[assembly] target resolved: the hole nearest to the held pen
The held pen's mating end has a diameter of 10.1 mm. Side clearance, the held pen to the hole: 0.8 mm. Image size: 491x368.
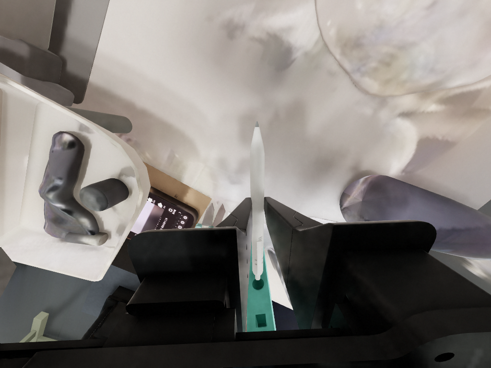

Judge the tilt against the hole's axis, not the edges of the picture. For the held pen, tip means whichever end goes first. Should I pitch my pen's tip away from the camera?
No.
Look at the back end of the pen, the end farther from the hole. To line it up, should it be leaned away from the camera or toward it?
Away
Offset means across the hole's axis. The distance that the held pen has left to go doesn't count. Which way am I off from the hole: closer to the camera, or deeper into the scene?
Deeper into the scene.
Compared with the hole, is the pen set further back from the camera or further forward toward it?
Further back
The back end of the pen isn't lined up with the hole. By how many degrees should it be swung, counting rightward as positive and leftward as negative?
-10°
